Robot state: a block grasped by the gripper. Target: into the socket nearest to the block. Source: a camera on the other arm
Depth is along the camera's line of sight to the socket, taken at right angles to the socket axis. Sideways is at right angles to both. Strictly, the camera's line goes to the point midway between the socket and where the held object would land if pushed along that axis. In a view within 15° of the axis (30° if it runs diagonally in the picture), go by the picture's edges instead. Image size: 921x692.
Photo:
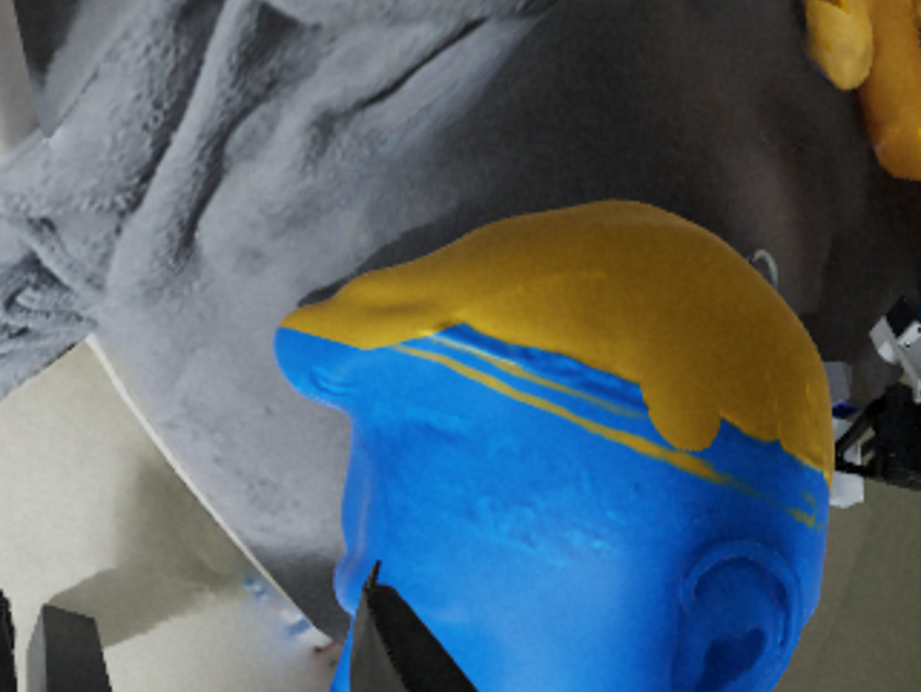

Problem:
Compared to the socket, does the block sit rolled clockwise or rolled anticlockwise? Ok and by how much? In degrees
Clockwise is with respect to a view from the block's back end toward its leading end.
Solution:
Can't tell exactly from this view: somewhere between 16 degrees clockwise and 23 degrees anticlockwise. A closer look or another angle would help.
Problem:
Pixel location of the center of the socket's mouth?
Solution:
(837, 412)
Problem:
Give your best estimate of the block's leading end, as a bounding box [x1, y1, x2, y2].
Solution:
[816, 417, 857, 433]
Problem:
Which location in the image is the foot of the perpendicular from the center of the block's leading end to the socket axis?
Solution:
(840, 426)
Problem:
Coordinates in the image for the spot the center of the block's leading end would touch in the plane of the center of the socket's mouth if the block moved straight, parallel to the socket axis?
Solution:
(834, 412)
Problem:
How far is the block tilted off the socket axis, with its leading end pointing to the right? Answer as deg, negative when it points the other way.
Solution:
8
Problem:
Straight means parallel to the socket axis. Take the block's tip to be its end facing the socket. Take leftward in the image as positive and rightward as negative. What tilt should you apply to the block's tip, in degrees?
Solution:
8°
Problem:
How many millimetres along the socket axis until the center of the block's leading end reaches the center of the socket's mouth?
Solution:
Can't tell exactly at this size: roughly 0 to 26 mm. A closer look would help.
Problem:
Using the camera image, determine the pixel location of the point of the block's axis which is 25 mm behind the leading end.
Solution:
(838, 453)
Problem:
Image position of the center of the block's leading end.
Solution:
(836, 425)
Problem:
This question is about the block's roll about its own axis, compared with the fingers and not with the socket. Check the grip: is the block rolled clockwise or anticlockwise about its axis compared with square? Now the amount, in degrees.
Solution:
Unclear from this view: probably between 7 degrees clockwise and 32 degrees anticlockwise. A closer look or another angle would help.
